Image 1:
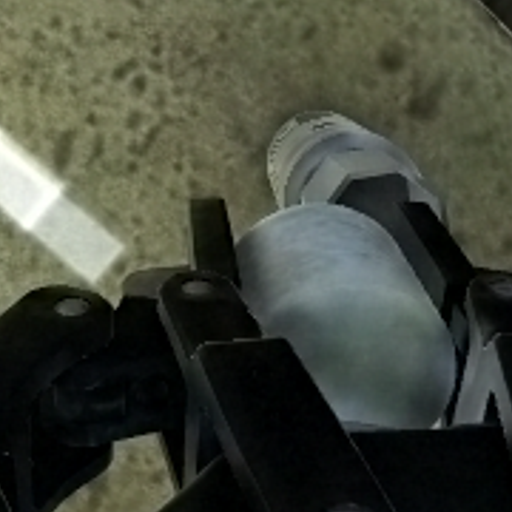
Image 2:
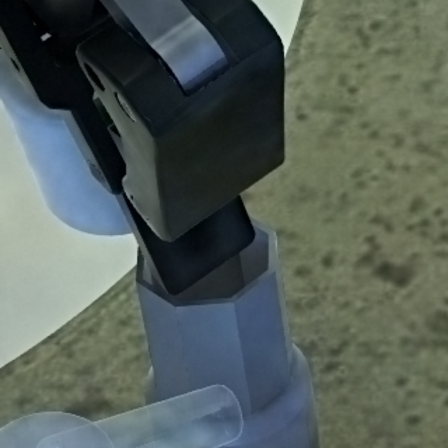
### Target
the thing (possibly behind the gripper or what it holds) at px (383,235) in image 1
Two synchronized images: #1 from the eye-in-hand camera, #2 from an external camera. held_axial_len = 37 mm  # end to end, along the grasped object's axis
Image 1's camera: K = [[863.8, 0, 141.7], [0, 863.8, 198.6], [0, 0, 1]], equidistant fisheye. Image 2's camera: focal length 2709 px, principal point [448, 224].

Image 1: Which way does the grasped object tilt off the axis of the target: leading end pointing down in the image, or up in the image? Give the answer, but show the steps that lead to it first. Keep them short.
Leading end at [313, 284]
30 mm back along its center line: [341, 365]
If it were straight, that would be at [332, 336]
The difference has a component of 30.4 px down in the image
At about 5.99 px/mm, that's 30.4 / 5.99 = 5.1 mm
Its rear end leans asin(5.1 / 30) = 10° that way, so its leading end points up in the image
=> up
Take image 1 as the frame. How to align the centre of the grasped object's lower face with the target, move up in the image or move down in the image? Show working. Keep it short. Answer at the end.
Leading end at [313, 284], target at [383, 235]
Gap along the axis ≈ 15.7 mm
Pushed straight on, it lands at [305, 264]
Its miss has a component of 30.5 px down in the image
Scale that way ≈ 4.72 px/mm
Offset = 30.5 / 4.72 = 6.5 mm
=> up
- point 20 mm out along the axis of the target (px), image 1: [403, 258]
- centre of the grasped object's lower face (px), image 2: [125, 171]
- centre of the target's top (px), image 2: [206, 256]
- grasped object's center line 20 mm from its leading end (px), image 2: [99, 106]
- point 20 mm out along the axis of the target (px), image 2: [193, 182]
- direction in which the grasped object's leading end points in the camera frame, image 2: [0.16, 0.62, 0.77]
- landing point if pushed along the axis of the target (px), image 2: [136, 229]
